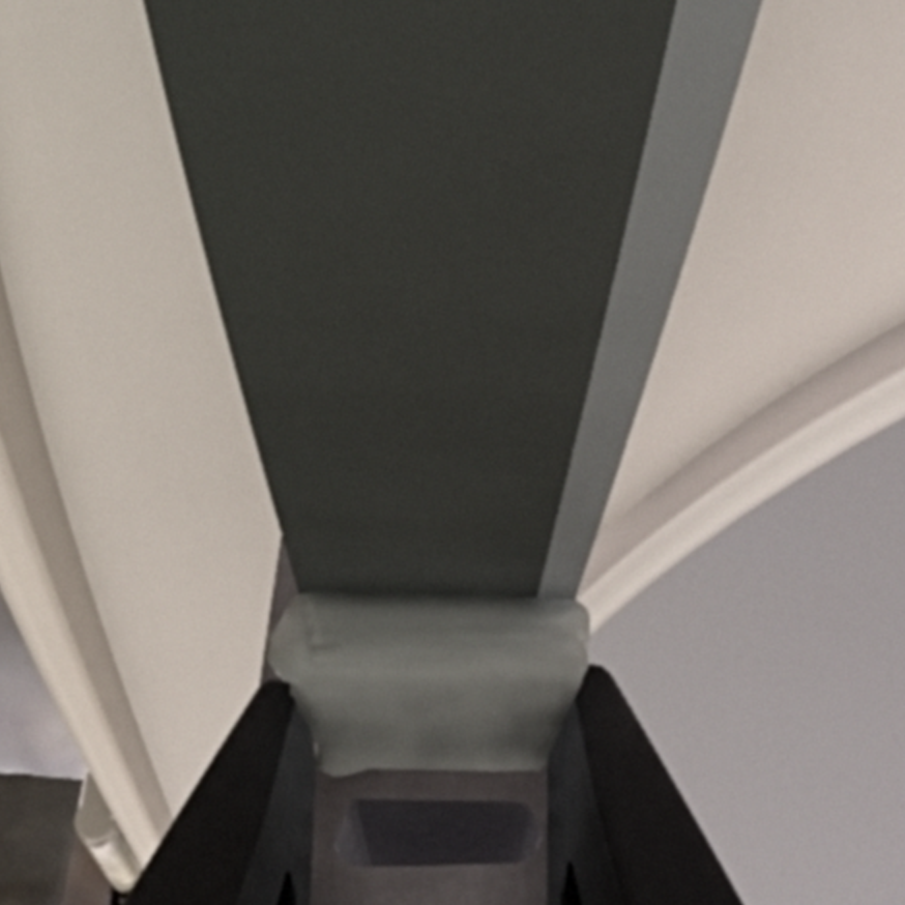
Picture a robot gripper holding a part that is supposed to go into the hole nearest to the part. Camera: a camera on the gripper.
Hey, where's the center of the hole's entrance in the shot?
(438, 834)

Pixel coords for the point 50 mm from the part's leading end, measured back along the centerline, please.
(442, 431)

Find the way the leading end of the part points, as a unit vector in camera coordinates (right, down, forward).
[-0.03, 0.34, 0.94]

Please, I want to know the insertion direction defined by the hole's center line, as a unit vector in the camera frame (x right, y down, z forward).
[-0.01, 0.49, 0.87]

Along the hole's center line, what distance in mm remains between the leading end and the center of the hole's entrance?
23.7 mm

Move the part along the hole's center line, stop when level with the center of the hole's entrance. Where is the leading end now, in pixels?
(437, 836)

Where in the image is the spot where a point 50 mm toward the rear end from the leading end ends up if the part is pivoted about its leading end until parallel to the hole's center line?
(424, 304)

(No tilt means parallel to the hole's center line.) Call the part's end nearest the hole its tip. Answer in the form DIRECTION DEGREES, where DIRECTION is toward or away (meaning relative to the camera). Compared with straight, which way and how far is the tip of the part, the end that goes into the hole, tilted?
away 10

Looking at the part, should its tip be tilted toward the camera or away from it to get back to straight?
toward

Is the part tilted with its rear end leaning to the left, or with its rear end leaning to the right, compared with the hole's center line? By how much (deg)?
Right, 1°

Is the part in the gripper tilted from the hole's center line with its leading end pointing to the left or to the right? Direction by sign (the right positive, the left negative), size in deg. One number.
-1
